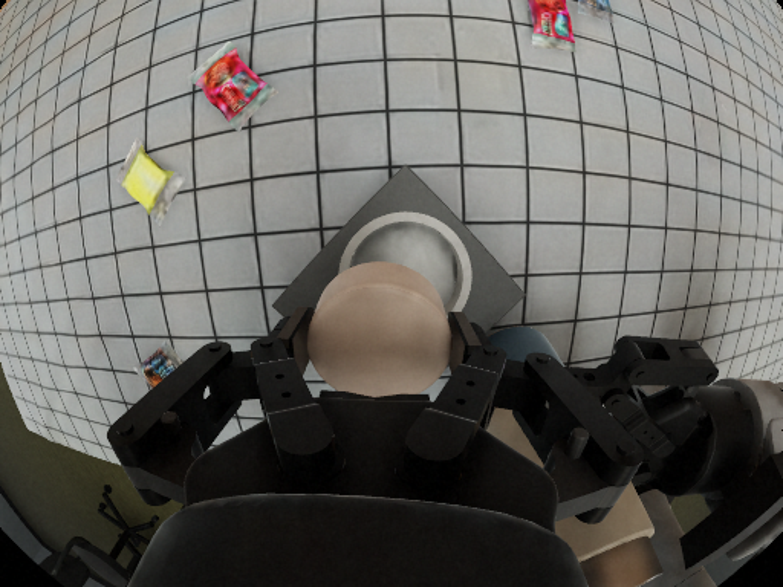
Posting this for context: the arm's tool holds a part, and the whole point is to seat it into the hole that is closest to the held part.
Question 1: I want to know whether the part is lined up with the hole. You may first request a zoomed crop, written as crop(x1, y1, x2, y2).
crop(230, 180, 510, 460)
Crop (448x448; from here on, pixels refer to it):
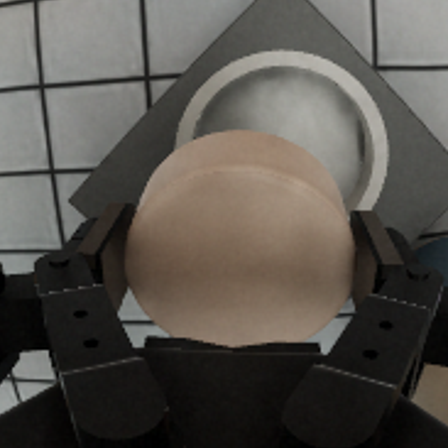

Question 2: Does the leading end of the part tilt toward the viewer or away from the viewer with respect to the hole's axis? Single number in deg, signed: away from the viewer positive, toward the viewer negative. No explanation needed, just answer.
-11

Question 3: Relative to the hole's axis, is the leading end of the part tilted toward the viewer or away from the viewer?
toward

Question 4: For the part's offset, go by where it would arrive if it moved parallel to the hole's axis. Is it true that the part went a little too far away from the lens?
Yes
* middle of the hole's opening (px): (282, 159)
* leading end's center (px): (241, 226)
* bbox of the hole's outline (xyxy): [189, 65, 373, 245]
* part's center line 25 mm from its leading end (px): (239, 274)
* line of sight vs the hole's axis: 14°

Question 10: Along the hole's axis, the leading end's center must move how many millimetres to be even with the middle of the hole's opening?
Can't tell exactly when looking along the axis: about 17 to 37 mm. A look from the side would help.
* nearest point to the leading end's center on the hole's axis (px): (288, 182)
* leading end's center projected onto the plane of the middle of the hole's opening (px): (243, 196)
